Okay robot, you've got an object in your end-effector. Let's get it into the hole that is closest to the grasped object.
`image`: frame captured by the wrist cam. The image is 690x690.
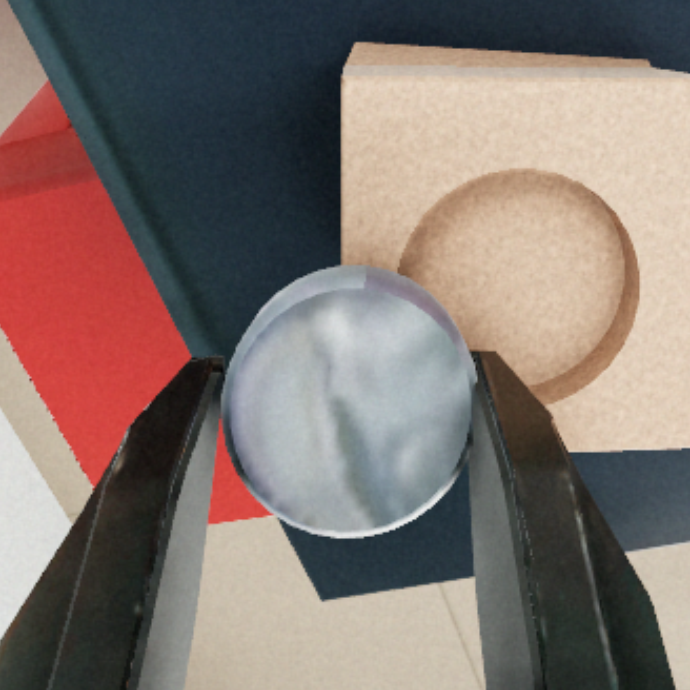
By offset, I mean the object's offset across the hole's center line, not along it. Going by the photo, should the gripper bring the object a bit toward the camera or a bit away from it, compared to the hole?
A bit toward the camera, 5.5 mm.
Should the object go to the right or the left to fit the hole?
It should go to the right.
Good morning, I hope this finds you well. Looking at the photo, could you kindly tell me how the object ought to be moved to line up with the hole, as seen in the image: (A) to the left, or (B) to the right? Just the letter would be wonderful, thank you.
B
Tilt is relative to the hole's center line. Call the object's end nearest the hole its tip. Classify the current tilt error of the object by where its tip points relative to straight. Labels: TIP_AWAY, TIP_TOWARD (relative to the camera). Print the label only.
TIP_AWAY
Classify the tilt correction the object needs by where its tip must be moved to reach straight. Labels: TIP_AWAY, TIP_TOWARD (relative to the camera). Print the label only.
TIP_TOWARD
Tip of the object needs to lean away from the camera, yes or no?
No
